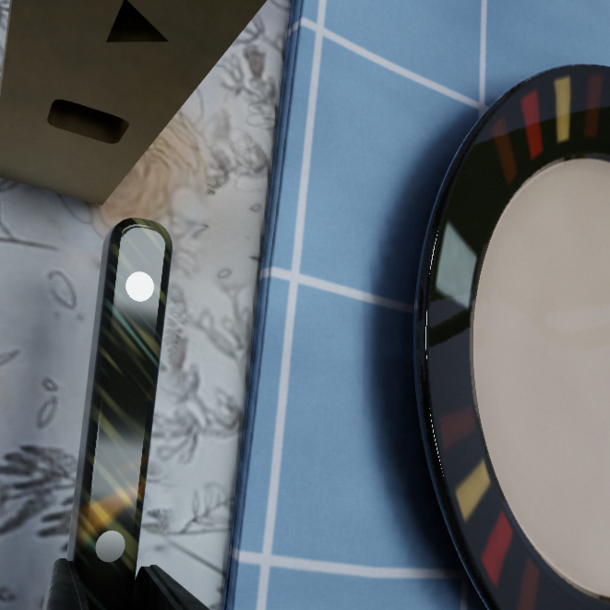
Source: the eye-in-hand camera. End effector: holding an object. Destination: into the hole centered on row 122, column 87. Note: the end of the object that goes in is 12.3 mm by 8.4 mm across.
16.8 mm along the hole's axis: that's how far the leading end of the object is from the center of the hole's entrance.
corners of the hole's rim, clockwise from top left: [54, 96], [132, 121], [116, 145], [45, 124]
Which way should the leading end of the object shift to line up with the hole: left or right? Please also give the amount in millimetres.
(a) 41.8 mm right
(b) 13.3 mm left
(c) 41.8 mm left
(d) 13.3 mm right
b
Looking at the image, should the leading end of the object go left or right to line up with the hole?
left
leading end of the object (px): [140, 221]
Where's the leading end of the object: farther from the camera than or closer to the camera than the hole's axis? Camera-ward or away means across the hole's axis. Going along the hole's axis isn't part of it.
farther
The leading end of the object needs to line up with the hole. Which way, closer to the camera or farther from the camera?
closer
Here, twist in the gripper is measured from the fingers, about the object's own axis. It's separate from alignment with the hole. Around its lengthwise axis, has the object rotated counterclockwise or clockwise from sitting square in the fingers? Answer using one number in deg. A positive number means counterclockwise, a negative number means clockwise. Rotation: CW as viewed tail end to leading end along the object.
-6
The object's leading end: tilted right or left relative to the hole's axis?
left
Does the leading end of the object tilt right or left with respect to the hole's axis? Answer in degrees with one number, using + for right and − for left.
-3
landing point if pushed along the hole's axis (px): [153, 141]
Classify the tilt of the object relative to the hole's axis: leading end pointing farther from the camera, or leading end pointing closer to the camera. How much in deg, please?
4° closer
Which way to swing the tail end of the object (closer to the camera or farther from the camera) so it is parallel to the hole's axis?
closer
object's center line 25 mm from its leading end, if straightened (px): [118, 350]
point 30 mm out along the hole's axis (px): [58, 272]
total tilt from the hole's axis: 6°
